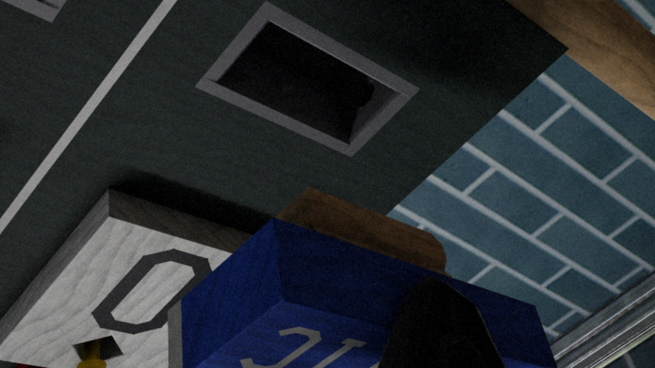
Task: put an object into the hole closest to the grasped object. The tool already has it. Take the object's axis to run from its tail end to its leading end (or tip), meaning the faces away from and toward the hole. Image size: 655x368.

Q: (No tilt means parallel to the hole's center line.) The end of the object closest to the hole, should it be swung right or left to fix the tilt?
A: It should be swung left.
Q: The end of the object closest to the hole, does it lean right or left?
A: It leans right.
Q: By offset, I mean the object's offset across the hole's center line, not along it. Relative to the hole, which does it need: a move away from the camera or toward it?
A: toward
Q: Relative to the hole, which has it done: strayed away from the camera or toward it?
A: away
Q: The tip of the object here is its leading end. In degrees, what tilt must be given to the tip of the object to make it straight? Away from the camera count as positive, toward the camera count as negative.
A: +3°
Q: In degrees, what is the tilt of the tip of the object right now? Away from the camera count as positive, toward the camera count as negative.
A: -3°
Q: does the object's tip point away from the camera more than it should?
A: no
